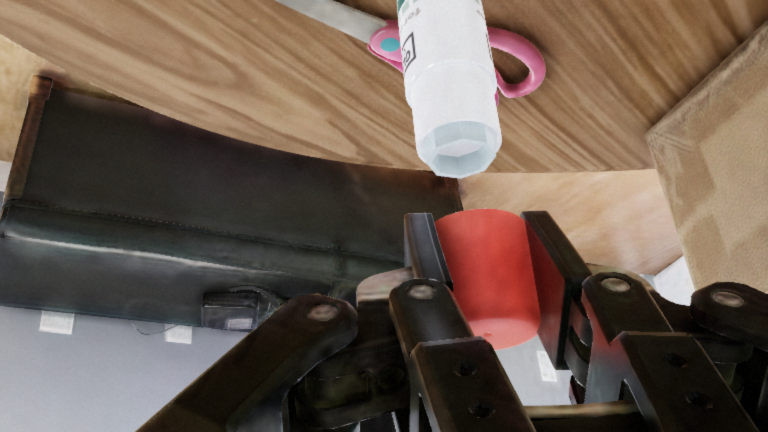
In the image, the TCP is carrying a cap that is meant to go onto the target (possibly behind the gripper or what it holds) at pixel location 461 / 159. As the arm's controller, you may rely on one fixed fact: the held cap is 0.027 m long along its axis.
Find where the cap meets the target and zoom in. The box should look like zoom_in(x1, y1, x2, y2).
zoom_in(340, 60, 630, 350)
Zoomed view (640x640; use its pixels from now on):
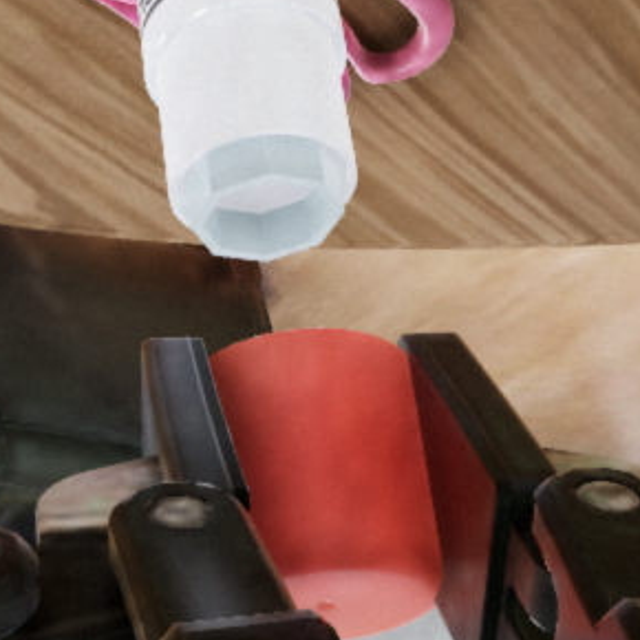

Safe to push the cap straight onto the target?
Yes. It's lined up and straight, so push it straight on.

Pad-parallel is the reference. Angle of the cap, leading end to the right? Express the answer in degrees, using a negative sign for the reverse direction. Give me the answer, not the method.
0

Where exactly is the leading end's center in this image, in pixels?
[296, 385]

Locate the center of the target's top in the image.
[267, 219]

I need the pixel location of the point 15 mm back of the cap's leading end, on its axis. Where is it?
[312, 507]

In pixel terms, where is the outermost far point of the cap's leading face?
[303, 435]

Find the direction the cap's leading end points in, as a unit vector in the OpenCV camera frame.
[-0.05, -0.87, 0.50]

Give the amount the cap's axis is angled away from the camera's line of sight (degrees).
62

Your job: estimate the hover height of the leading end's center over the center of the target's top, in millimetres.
24.4

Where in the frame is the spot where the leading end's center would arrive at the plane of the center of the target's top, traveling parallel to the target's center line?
[271, 209]
